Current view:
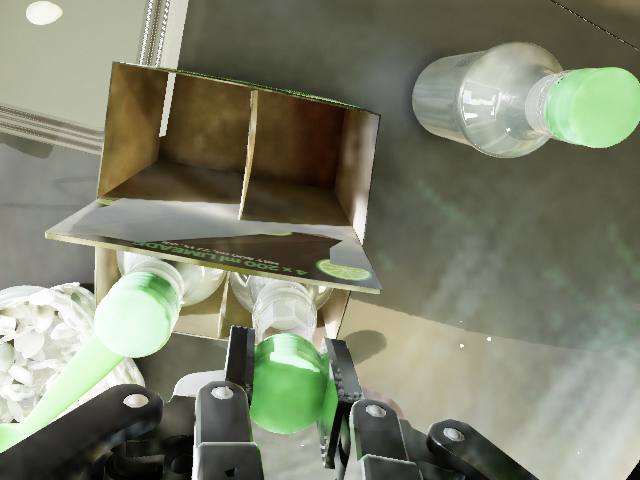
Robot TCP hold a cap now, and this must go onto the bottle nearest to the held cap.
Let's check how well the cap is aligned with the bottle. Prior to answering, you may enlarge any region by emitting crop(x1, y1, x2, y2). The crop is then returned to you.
crop(220, 290, 350, 420)
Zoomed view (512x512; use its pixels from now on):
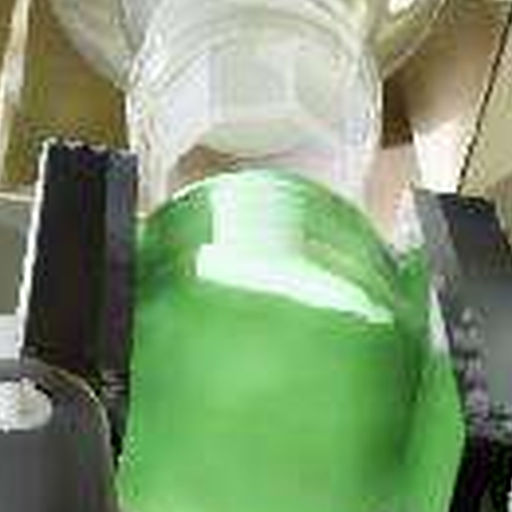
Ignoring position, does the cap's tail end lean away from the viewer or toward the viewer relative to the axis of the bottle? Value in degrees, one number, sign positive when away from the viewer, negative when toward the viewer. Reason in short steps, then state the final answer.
If it were straight, the cap would be seen about 31° from end-on
It's seen about 26° from end-on
Its tail end leans 31 - 26 = 5° toward the viewer, so its leading end points away from the viewer
Answer: -5
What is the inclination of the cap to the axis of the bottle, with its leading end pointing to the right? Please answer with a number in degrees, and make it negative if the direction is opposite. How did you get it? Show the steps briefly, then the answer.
Leading end at (253, 312)
10 mm back along its center line: (258, 370)
If it were straight, that would be at (254, 380)
The difference has a component of 4.3 px to the right
At about 12.91 px/mm, that's 4.3 / 12.91 = 0.3 mm
Its tail end leans asin(0.3 / 10) = 2° that way, so its leading end points to the left
Answer: -2
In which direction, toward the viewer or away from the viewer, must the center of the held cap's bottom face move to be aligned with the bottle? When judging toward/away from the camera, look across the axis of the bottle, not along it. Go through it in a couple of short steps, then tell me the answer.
Leading end at (253, 312), bottle at (257, 201)
Gap along the axis ≈ 14.8 mm
Pushed straight on, it lands at (250, 224)
Its miss has a component of 21.8 px away from the viewer
Scale that way ≈ 10.03 px/mm
Offset = 21.8 / 10.03 = 2.2 mm
Answer: Toward
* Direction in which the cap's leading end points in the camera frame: [-0.11, -0.21, 0.97]
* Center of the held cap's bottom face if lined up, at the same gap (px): (260, 288)
